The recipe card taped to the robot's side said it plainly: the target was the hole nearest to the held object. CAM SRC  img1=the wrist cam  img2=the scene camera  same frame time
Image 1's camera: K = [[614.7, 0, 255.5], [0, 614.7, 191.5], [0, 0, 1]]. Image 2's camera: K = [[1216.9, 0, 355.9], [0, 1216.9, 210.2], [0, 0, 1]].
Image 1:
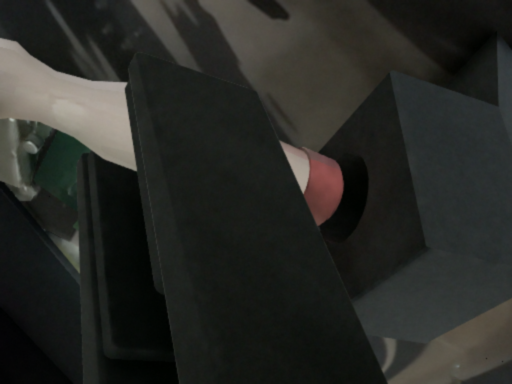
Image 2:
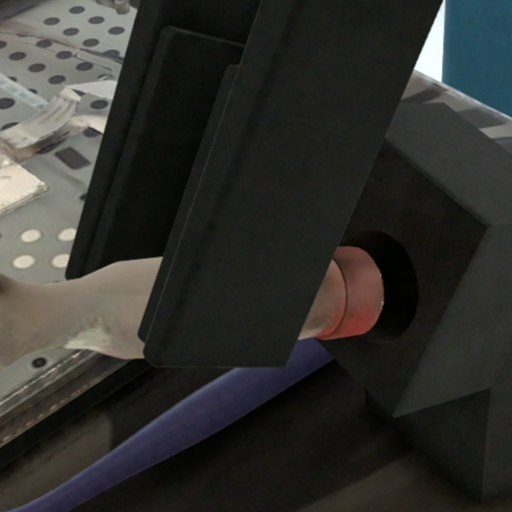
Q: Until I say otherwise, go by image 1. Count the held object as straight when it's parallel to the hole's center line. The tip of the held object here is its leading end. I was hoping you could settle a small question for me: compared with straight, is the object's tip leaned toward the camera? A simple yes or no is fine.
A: No
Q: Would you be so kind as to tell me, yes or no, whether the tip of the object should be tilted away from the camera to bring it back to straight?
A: No
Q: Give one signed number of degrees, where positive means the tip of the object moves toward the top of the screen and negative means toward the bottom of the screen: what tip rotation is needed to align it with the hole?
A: 5
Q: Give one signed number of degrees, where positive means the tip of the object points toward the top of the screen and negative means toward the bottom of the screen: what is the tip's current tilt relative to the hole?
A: -5
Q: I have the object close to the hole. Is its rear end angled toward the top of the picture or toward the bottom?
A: Top
